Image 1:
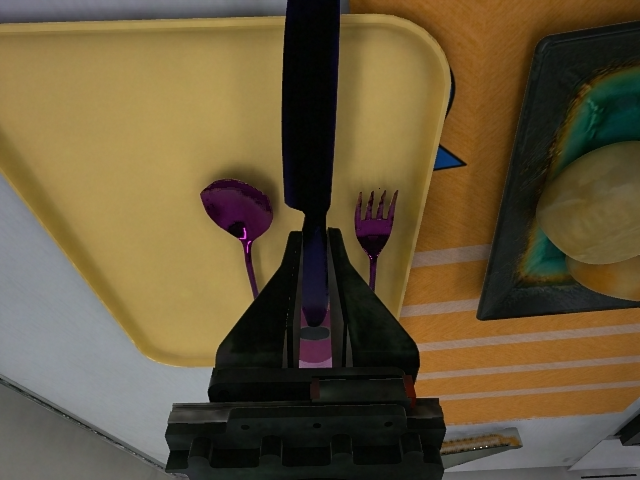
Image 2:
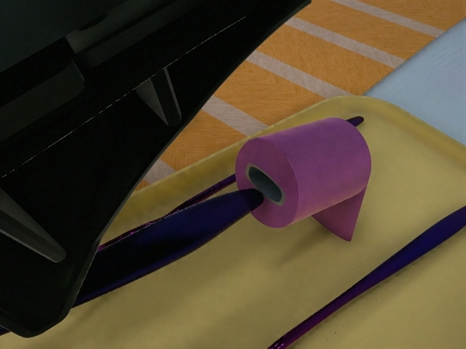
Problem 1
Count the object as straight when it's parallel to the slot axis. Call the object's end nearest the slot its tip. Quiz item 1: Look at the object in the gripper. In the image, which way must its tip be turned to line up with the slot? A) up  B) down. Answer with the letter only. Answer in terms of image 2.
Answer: B
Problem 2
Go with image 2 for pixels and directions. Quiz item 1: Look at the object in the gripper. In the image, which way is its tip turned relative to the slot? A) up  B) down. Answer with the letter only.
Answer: A
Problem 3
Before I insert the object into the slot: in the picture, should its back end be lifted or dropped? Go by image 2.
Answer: Lifted
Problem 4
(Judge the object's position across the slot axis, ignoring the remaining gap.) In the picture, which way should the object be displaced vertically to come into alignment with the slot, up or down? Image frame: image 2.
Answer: Up
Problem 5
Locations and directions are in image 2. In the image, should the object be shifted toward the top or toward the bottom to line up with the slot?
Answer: Toward the top
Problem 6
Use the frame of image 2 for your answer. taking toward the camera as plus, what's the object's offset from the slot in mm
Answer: -3.6 mm
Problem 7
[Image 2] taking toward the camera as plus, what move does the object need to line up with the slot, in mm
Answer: +3.6 mm
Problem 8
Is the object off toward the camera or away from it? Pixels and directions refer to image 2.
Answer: away
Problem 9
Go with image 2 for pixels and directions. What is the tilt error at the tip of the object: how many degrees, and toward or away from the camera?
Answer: 8° toward the camera
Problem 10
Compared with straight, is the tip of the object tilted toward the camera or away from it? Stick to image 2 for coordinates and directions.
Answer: The tip is tilted 8° toward the camera.
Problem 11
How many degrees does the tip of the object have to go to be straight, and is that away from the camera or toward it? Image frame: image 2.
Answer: 8°, away from the camera
